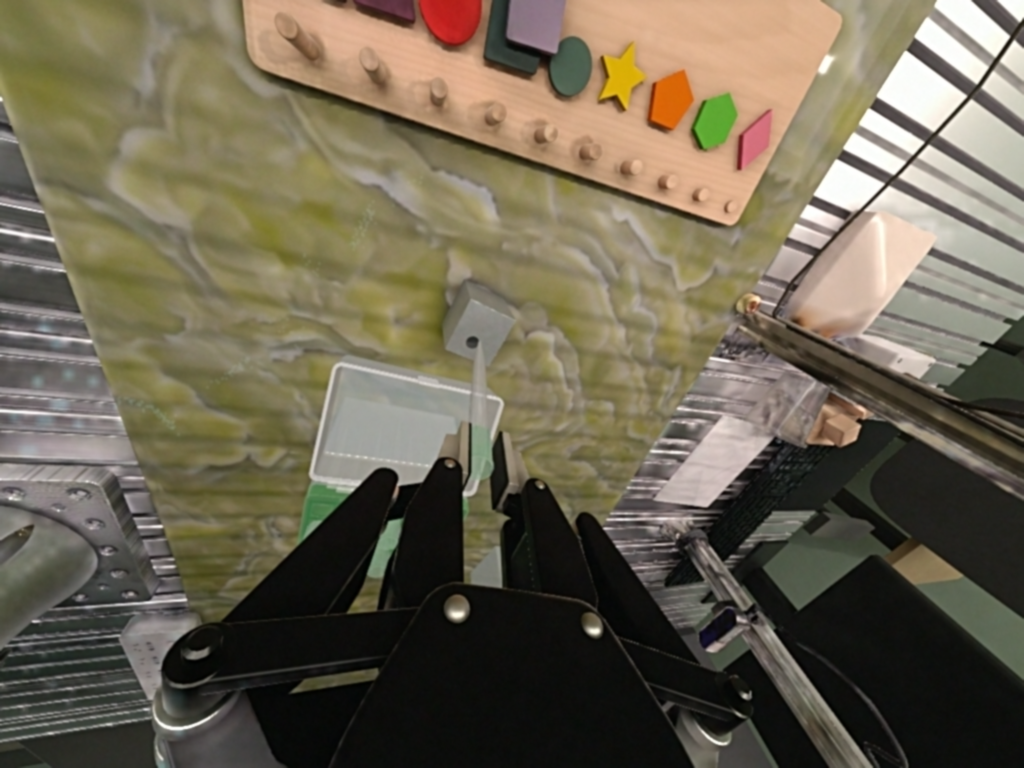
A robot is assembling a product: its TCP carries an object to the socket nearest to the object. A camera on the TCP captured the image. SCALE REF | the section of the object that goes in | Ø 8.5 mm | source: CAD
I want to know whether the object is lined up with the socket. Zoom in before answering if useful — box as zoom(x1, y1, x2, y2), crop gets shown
zoom(440, 300, 540, 400)
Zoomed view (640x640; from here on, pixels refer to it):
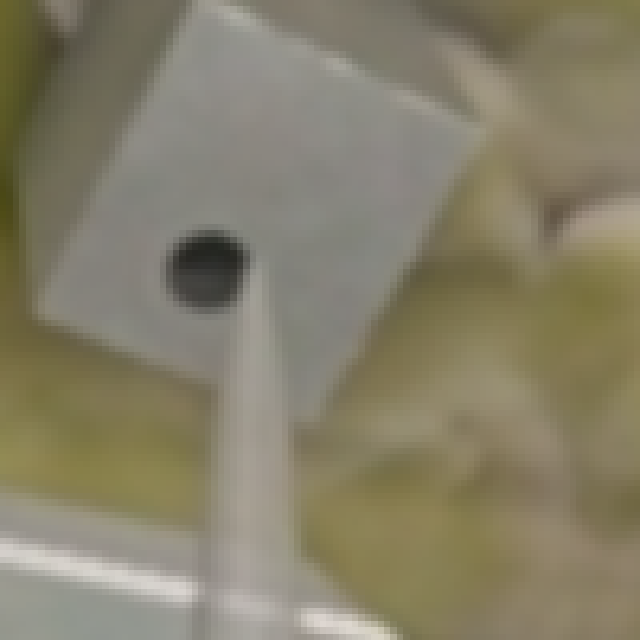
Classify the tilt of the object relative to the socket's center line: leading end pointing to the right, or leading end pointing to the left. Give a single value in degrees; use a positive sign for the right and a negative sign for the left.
7
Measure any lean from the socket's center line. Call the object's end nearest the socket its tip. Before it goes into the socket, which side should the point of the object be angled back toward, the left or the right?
It should be angled back toward the left.
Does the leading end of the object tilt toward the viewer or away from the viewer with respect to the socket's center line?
away
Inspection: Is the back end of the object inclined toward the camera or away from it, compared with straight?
The back end is inclined 5° toward the camera.
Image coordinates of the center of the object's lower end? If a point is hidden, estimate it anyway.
x=254, y=265
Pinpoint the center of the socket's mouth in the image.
x=208, y=272
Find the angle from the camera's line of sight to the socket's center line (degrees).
26
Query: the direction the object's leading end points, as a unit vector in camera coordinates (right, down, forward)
[-0.08, -0.50, 0.86]
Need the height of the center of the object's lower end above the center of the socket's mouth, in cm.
0.13
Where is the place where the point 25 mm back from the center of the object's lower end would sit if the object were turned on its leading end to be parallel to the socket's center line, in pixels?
x=281, y=353
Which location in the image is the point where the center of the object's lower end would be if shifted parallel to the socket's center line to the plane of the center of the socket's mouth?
x=253, y=260
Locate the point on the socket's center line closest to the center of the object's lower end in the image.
x=209, y=276
